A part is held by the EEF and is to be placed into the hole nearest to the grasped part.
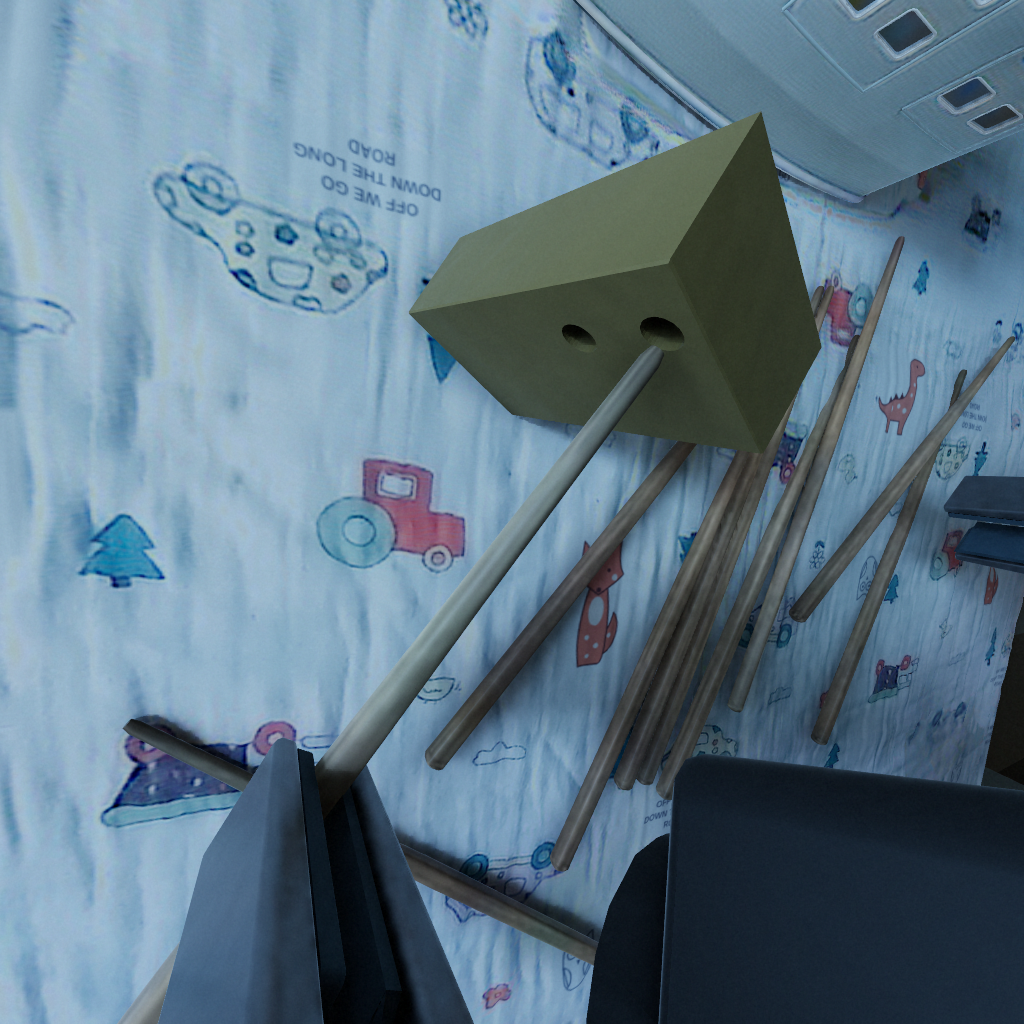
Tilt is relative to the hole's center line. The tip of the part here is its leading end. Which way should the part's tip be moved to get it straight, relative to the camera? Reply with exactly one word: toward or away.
away
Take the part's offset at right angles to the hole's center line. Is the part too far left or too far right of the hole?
right
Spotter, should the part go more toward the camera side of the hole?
No
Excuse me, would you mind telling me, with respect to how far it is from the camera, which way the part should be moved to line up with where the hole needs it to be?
Farther from the camera
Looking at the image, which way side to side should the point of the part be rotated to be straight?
Left
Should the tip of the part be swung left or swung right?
It should be swung left.
